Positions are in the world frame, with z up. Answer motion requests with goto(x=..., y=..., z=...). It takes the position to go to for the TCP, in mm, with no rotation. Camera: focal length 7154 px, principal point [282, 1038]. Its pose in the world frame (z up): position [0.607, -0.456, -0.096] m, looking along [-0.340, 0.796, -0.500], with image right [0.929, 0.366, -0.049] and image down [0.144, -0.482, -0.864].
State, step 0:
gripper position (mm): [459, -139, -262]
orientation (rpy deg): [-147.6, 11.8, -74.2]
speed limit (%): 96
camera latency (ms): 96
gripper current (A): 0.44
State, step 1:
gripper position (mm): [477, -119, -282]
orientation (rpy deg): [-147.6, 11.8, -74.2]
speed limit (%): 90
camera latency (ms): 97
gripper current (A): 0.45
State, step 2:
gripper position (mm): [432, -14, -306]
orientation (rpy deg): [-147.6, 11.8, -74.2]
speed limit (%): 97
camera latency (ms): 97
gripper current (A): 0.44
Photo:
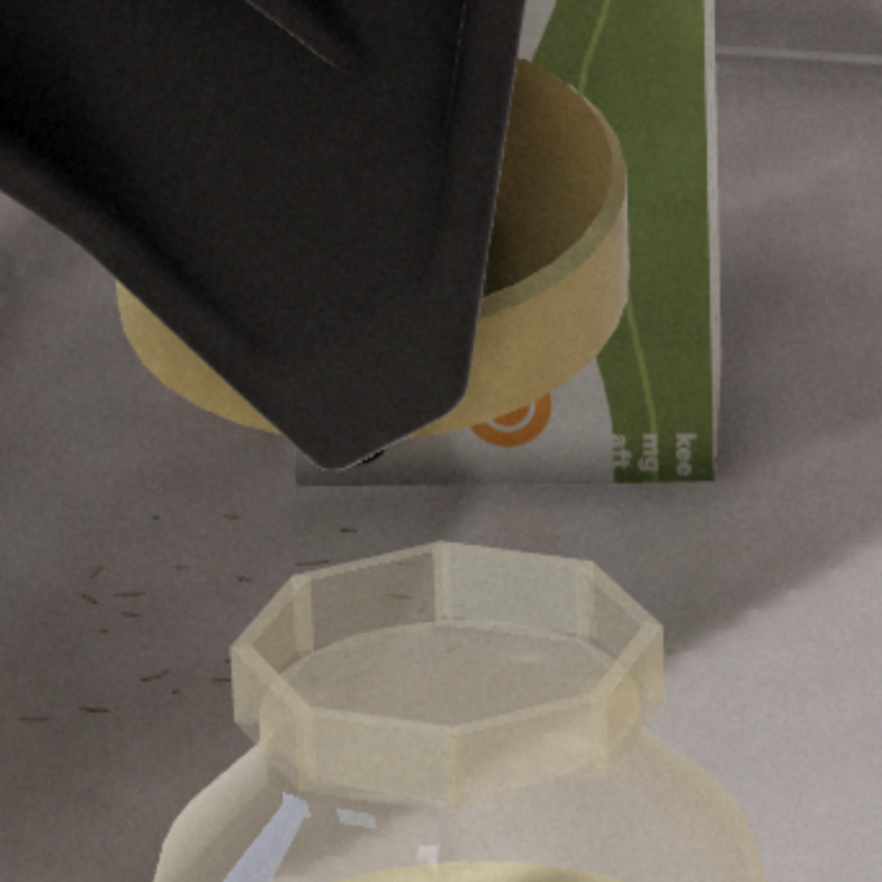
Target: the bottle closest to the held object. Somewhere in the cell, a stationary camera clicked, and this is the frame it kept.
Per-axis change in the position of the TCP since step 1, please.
[-45, 105, -24]
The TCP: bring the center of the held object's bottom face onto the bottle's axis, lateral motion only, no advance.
goto(x=439, y=-19, z=-306)
